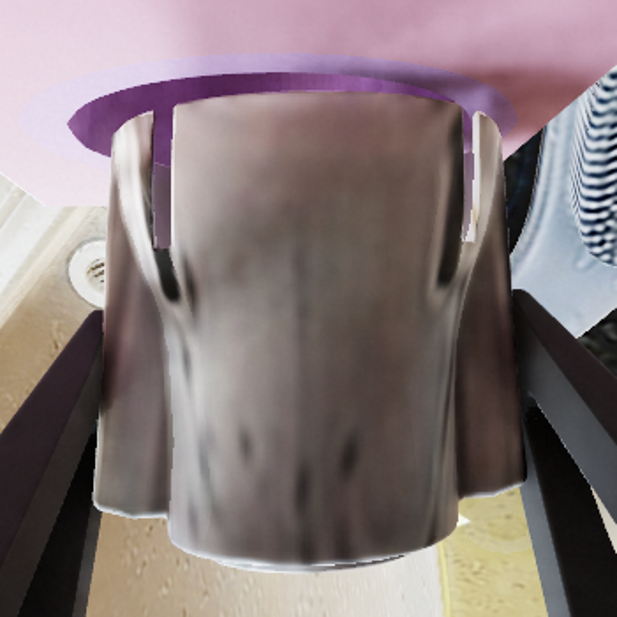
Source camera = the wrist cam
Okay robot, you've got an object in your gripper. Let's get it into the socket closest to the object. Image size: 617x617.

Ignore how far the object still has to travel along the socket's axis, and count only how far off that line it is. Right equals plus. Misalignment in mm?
5.8 mm
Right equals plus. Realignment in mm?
-5.8 mm
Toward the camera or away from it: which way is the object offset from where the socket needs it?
Toward
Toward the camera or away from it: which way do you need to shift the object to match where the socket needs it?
Away
